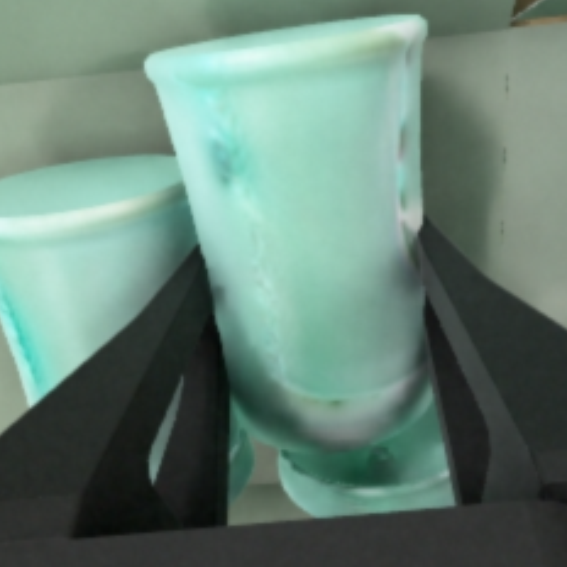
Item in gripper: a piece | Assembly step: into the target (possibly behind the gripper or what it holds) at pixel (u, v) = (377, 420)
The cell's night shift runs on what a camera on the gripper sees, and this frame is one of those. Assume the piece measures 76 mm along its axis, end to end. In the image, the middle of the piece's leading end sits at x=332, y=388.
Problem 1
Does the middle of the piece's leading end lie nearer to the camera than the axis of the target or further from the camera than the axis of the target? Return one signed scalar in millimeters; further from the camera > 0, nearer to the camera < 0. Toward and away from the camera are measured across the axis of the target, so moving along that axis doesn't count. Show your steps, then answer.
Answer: Leading end at x=332, y=388, target at x=377, y=420
Gap along the axis ≈ 12.9 mm
Pushed straight in, it lands at x=338, y=433
Its miss has a component of 9.1 px nearer to the camera
Scale that way ≈ 2.43 px/mm
Offset = 9.1 / 2.43 = 3.7 mm
Answer: -3.7
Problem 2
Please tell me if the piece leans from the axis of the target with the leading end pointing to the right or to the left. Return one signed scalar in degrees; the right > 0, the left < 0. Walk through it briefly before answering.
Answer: Leading end at x=332, y=388
50 mm back along its center line: x=303, y=178
If it were straight, that would be at x=308, y=176
The difference has a component of 4.7 px to the left
At about 5.03 px/mm, that's 4.7 / 5.03 = 0.9 mm
Its tail end leans asin(0.9 / 50) = 1° that way, so its leading end points to the right
Answer: +1
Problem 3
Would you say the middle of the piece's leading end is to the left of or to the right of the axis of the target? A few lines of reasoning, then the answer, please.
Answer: Leading end at x=332, y=388, target at x=377, y=420
Gap along the axis ≈ 12.9 mm
Pushed straight in, it lands at x=338, y=433
Its miss has a component of 40.3 px to the left
Scale that way ≈ 4.09 px/mm
Offset = 40.3 / 4.09 = 9.9 mm
Answer: left
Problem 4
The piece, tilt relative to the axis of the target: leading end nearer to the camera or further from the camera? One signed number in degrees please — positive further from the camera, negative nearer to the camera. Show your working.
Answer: If it were straight, the piece would be seen about 58° from end-on
It's seen about 57° from end-on
Its tail end leans 58 - 57 = 1° nearer to the camera, so its leading end points further from the camera
Answer: +1
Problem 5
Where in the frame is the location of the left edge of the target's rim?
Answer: x=280, y=429
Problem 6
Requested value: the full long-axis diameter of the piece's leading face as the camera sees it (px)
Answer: 203 px
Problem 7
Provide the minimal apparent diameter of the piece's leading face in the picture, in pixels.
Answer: 113 px
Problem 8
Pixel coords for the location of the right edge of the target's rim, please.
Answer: x=476, y=411
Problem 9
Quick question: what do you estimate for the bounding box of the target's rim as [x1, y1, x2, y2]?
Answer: [281, 370, 477, 485]
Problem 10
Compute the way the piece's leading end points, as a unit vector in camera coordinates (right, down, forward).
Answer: [0.13, 0.88, 0.46]
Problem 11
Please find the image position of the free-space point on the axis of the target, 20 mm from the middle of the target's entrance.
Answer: x=371, y=350
